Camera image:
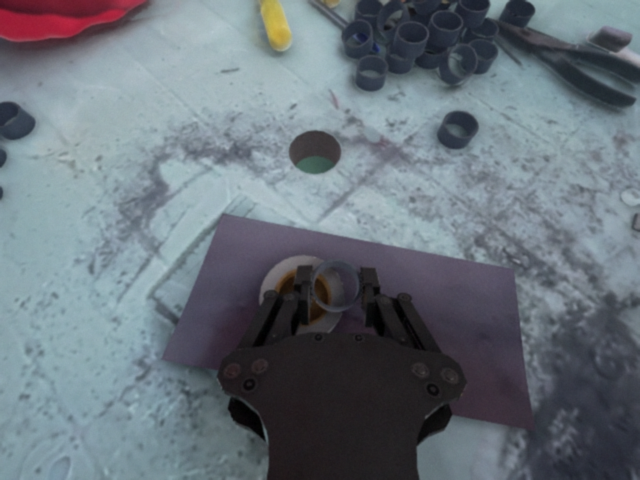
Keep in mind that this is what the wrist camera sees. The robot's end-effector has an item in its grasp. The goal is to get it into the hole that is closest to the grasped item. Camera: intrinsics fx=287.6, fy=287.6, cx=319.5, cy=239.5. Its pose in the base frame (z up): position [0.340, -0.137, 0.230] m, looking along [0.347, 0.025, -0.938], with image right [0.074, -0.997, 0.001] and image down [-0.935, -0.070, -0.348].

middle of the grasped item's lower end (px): (335, 287)
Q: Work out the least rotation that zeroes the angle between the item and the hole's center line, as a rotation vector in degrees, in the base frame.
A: [1, 2, 0]
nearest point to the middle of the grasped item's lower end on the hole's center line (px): (302, 295)
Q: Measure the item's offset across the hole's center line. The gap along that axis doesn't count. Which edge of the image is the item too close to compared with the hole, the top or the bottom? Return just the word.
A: top
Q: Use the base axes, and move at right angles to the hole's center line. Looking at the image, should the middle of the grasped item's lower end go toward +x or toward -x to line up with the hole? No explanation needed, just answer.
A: -x
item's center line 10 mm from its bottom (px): (335, 284)
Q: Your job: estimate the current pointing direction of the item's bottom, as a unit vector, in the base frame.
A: [0.04, -0.01, -1.00]
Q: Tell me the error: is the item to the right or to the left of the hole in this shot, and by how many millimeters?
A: To the right, 20.6 millimeters
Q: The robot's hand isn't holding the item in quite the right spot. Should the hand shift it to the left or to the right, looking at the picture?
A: It should shift it to the left.
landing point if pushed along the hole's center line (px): (335, 288)
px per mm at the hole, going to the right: 1.6
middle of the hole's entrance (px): (302, 296)
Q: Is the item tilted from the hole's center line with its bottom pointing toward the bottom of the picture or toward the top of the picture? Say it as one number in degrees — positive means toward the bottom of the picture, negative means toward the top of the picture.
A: -2
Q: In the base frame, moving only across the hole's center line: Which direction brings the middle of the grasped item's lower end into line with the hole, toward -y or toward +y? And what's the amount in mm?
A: 20.1 mm +y
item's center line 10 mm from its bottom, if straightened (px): (336, 284)
